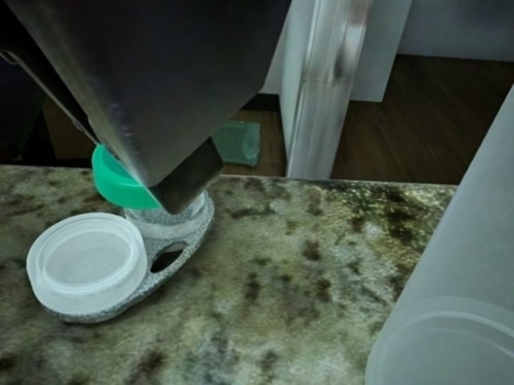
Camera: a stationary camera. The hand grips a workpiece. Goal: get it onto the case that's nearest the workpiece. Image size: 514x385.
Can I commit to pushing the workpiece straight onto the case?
Not yet. Tilt the workpiece's tail end 2.7° to the far side, pivoting on its leading end. Shift the workpiece 5 mm right and 2 mm to the far side. Then push it straight on.
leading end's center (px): (147, 174)
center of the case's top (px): (166, 197)
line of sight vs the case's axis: 49.1°
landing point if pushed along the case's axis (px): (151, 202)
